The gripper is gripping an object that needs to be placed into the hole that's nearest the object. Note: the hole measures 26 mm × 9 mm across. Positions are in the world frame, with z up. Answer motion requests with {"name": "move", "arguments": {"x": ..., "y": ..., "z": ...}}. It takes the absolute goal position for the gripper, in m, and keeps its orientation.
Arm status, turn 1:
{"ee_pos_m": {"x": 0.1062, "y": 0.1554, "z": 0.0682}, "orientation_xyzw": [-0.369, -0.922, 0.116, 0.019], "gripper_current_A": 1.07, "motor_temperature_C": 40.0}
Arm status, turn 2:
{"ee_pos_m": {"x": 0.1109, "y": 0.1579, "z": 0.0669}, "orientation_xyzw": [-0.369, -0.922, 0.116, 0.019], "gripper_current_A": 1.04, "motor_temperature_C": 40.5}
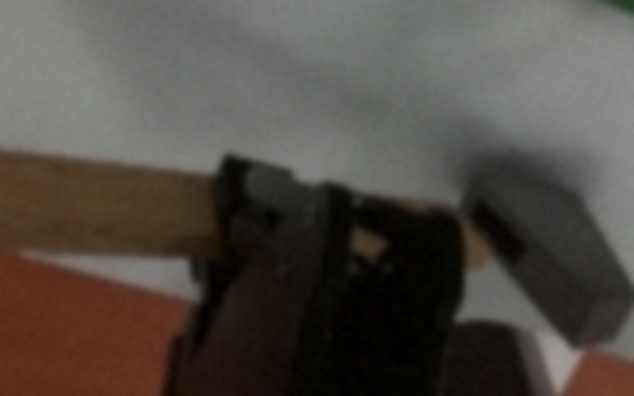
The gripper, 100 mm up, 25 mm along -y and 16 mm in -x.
{"name": "move", "arguments": {"x": 0.0949, "y": 0.1329, "z": 0.1669}}
